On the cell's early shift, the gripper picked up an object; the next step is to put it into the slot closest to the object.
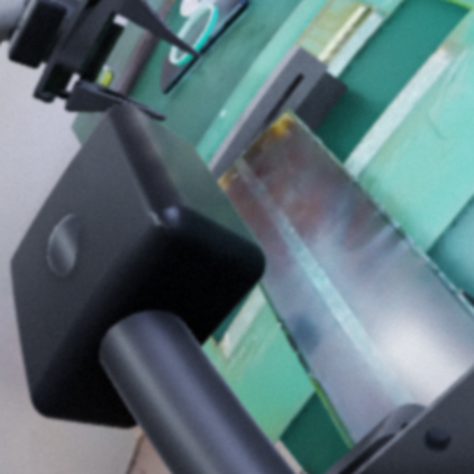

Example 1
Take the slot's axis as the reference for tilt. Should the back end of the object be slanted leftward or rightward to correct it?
It should be slanted leftward.
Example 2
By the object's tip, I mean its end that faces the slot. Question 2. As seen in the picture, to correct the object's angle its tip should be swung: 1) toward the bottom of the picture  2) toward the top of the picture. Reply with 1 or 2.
1
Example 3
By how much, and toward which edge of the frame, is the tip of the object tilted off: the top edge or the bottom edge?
16° toward the top edge
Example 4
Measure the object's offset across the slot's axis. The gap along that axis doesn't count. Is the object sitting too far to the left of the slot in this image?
Yes
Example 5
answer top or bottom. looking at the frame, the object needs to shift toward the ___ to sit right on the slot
top
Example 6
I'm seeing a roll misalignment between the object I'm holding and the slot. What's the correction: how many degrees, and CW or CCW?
10° CCW
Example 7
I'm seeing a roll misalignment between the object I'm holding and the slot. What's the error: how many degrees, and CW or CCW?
10° CW
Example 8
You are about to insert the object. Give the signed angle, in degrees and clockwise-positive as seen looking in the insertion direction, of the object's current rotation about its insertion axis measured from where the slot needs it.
+10°
